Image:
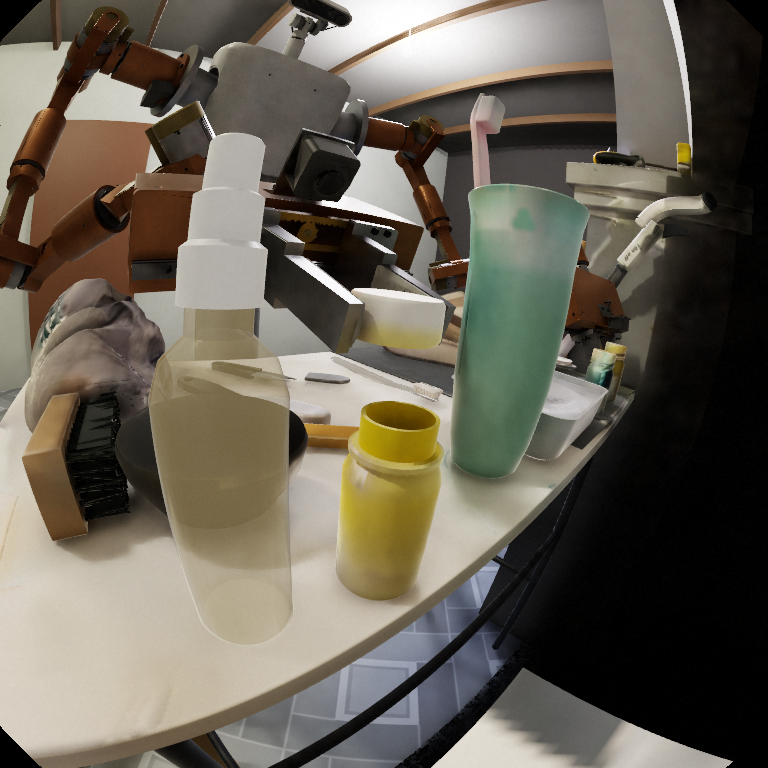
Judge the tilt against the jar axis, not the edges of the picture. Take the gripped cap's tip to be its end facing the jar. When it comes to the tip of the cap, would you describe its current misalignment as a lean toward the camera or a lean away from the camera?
Away
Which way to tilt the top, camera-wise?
Away from the camera.
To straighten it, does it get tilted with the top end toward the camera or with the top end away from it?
Top away
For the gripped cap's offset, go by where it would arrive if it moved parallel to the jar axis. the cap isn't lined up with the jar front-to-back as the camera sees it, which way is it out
back, away from the camera
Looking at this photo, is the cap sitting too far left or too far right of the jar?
It's sitting too far left.
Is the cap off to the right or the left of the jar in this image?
The left
